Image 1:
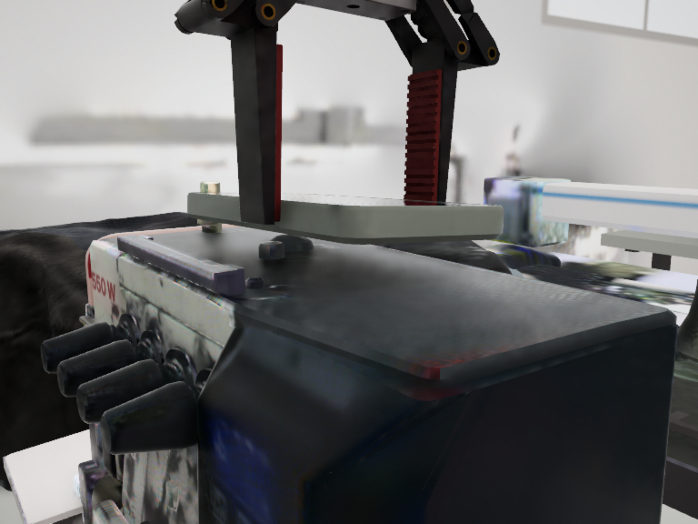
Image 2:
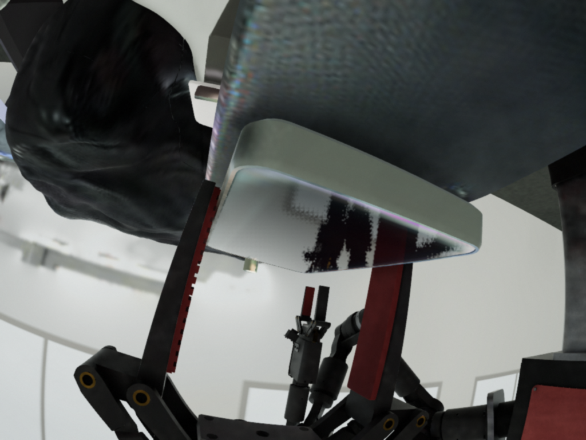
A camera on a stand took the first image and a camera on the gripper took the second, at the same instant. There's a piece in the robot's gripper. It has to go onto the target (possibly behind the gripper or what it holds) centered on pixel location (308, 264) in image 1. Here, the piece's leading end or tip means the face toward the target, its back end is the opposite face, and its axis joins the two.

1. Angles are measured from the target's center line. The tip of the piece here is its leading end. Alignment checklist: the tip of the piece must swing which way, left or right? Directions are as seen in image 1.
right
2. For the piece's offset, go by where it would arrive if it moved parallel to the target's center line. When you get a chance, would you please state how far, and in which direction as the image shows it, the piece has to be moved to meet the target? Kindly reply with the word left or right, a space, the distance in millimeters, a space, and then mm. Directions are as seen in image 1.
left 8 mm
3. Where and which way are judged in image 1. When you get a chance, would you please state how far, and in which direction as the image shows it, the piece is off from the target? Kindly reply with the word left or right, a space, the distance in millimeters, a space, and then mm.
right 8 mm
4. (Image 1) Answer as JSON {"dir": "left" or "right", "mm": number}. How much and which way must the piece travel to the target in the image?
{"dir": "left", "mm": 8}
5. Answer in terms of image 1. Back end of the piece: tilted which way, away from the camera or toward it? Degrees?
Away from the camera, 4°
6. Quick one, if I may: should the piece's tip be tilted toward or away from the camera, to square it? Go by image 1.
Away
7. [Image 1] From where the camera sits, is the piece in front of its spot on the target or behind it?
behind
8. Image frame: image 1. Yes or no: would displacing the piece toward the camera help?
Yes
